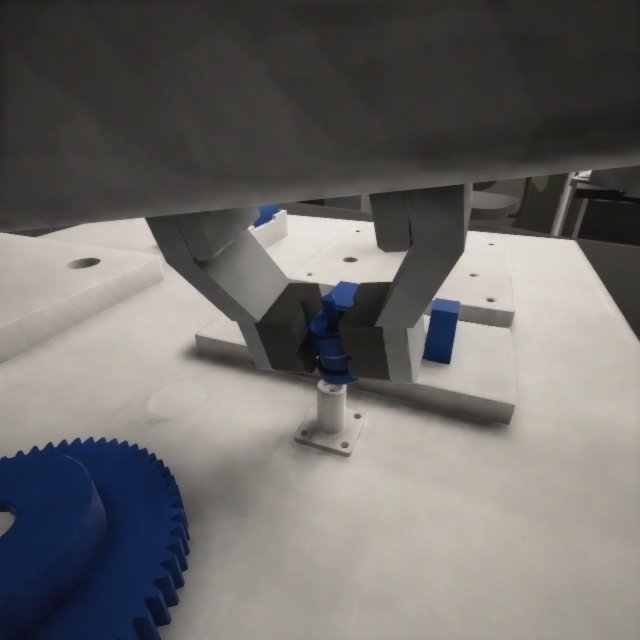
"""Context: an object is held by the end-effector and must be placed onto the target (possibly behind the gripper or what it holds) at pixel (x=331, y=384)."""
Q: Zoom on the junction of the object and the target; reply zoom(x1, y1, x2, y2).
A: zoom(240, 270, 410, 440)
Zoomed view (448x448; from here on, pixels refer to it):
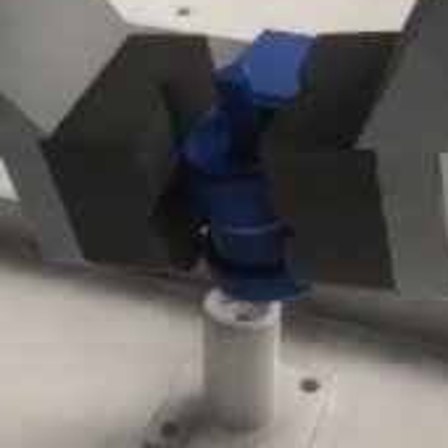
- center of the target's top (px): [241, 303]
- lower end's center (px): [273, 257]
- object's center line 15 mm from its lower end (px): [244, 134]
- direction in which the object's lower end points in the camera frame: [0.21, 0.82, 0.53]
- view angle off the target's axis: 52°
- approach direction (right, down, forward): [0.01, 0.88, 0.47]
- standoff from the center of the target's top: 8.5 mm
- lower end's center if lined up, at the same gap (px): [242, 236]
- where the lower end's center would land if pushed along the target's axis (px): [271, 325]
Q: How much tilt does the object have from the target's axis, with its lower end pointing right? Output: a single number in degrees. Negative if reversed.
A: +12
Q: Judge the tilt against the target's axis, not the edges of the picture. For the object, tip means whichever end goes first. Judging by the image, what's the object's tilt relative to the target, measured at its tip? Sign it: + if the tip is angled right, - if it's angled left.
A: 12°
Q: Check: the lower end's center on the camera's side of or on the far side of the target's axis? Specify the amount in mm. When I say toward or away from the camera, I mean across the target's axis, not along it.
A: 3.5 mm to the camera's side
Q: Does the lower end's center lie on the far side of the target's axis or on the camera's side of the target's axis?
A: camera's side
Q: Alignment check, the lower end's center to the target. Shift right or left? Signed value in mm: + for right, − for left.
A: -3.2
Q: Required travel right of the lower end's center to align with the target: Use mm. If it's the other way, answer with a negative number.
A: -3.2
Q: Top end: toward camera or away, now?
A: toward
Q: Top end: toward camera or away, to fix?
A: away
